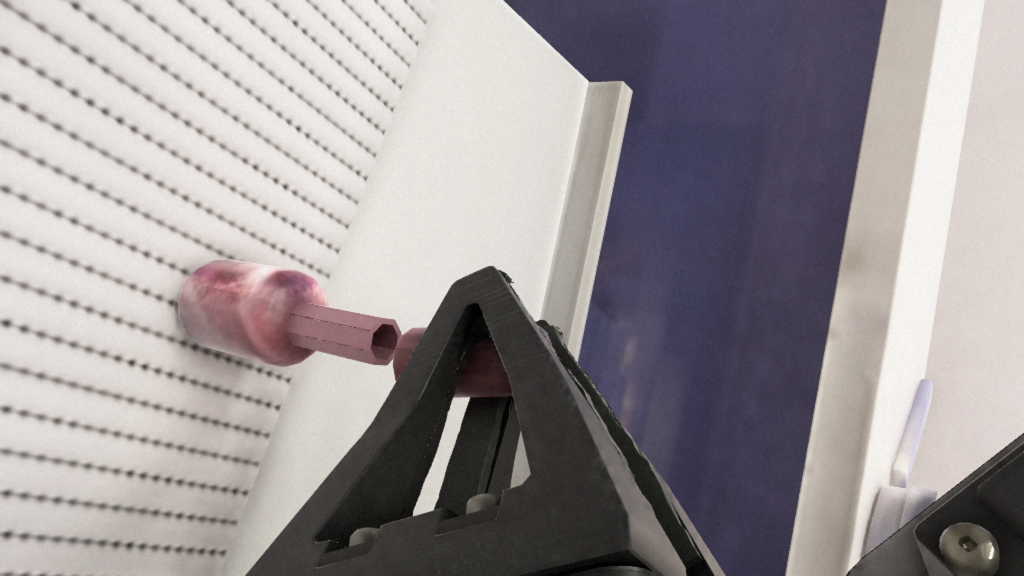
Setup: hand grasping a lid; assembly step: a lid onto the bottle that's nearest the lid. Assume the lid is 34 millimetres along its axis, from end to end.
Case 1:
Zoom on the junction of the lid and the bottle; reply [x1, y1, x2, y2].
[340, 270, 570, 500]
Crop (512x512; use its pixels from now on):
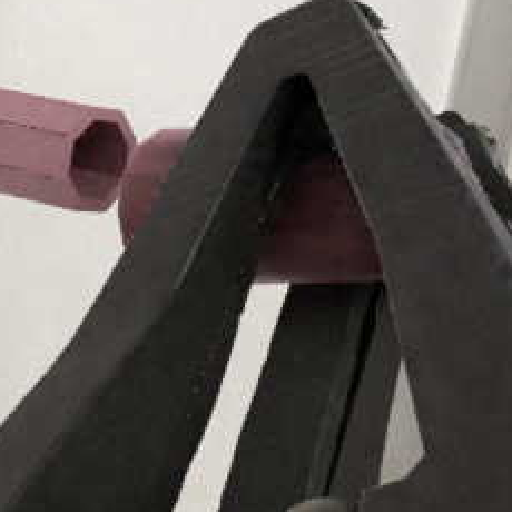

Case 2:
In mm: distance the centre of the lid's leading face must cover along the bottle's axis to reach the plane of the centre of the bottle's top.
13 mm

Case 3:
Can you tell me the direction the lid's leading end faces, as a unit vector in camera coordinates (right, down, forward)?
[-0.84, 0.07, 0.54]

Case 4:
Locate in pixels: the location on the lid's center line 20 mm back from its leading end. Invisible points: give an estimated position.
(322, 202)

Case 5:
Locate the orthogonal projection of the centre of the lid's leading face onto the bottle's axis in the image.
(191, 180)

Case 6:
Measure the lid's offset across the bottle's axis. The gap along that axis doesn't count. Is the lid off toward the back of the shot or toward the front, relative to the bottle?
Toward the front

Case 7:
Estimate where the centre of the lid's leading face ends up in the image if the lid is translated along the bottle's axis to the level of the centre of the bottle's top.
(72, 184)

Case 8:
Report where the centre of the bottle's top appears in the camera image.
(99, 160)

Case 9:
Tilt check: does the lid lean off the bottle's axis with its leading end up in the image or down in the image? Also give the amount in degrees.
Down, 11 degrees

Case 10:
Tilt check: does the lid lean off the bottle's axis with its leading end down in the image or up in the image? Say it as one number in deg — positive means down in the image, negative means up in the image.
11
